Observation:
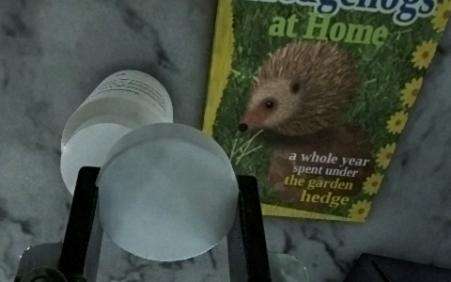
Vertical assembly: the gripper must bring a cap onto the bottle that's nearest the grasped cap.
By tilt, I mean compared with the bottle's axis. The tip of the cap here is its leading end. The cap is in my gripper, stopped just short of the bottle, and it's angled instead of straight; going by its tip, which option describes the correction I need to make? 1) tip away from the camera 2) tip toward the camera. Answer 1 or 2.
1

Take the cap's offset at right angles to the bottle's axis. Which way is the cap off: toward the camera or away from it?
Toward the camera, 9 mm.

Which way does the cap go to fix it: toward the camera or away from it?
Away from the camera, 9 mm.

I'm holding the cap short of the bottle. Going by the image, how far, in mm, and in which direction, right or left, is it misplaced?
22 mm, right

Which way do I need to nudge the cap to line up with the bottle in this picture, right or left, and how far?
Left, 22 mm
